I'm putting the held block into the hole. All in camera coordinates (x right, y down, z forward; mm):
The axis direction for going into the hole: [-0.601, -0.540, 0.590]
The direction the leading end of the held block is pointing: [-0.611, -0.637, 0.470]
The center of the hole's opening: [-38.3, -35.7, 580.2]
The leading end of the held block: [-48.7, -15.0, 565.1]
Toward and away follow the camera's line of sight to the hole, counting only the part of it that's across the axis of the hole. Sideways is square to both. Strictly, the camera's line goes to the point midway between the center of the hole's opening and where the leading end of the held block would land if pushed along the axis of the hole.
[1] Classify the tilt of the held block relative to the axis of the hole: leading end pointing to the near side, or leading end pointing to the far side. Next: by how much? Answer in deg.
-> Near side, 8°
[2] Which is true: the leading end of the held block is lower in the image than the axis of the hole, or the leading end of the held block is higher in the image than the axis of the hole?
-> Lower
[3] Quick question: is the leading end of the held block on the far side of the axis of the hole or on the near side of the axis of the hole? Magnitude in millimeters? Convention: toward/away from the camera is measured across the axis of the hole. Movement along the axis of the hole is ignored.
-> Near side, 8.1 mm
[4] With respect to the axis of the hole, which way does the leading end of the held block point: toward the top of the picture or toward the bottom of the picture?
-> Up
